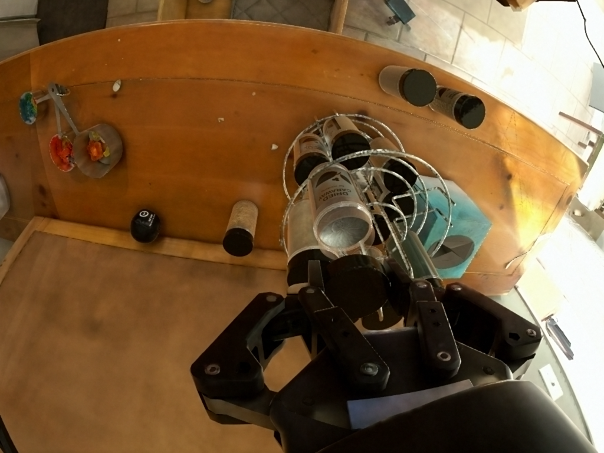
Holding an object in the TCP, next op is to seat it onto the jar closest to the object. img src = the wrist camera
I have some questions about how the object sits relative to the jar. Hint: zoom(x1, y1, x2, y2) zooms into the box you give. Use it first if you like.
zoom(260, 180, 420, 340)
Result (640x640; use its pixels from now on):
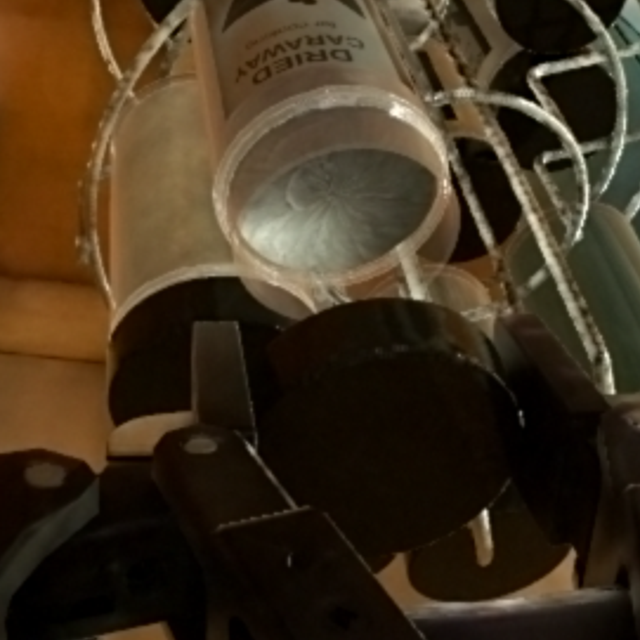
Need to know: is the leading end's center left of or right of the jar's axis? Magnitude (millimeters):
left, 4 mm
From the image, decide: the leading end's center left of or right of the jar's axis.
left
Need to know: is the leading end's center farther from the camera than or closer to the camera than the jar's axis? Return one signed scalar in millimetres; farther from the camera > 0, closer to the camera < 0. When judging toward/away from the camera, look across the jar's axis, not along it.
11
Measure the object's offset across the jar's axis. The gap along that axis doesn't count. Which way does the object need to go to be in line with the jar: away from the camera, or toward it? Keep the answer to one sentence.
It needs to go toward the camera.
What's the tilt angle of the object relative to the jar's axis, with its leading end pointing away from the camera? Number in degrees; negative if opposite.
8
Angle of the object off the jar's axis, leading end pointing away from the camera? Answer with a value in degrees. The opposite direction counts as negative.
8
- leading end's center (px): (370, 410)
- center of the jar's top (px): (348, 239)
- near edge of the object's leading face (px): (341, 302)
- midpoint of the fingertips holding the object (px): (362, 372)
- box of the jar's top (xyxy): [232, 143, 460, 323]
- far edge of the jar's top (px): (368, 319)
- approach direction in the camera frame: [-0.05, -0.59, 0.80]
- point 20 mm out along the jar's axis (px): (370, 320)
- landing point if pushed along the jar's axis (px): (340, 288)
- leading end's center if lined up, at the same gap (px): (381, 360)
